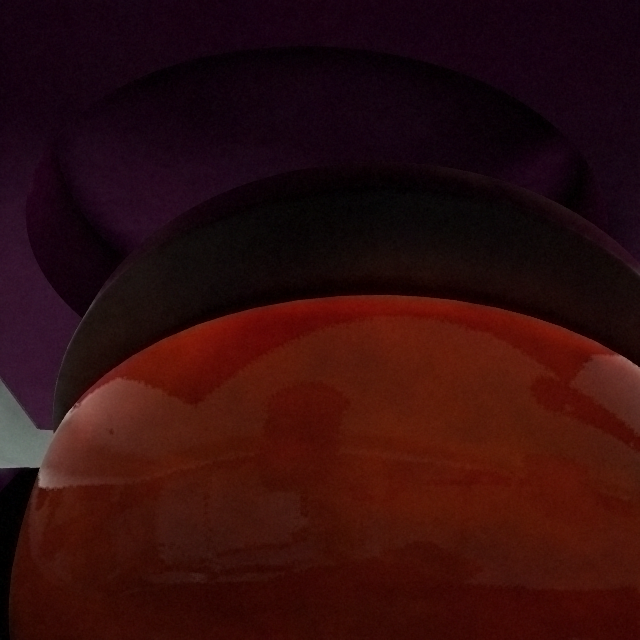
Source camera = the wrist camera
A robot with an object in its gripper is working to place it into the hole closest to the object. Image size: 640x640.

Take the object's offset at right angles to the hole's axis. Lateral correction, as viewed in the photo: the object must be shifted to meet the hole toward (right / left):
Left

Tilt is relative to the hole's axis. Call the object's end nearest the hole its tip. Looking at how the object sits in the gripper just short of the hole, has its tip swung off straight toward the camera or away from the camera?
Its tip has swung 24° away from the camera.
